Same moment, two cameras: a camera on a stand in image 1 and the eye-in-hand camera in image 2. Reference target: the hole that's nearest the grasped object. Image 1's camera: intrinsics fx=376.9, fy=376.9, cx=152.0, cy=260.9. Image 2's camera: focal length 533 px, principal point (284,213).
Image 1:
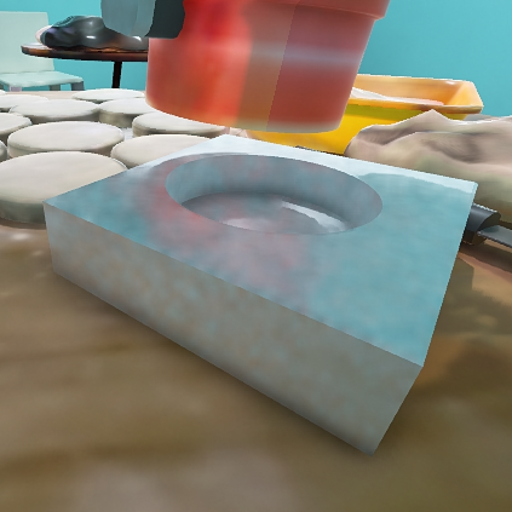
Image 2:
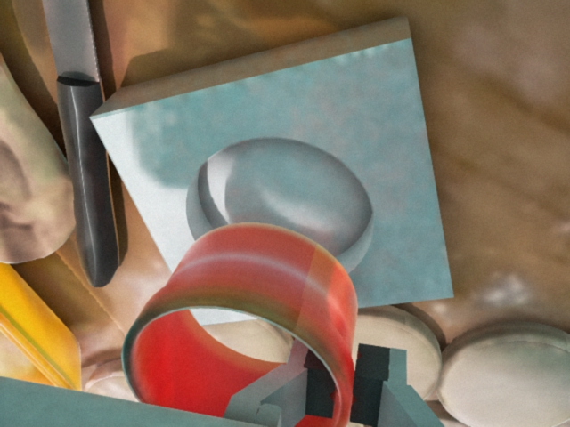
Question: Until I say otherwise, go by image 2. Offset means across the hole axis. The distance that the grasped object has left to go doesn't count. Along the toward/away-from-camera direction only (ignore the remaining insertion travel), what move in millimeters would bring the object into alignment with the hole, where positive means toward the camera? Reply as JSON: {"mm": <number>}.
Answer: {"mm": 18.7}

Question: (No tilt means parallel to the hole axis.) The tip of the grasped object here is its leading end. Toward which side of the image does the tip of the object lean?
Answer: Right

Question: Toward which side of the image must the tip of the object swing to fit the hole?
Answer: Left

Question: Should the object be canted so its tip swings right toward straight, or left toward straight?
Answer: Left
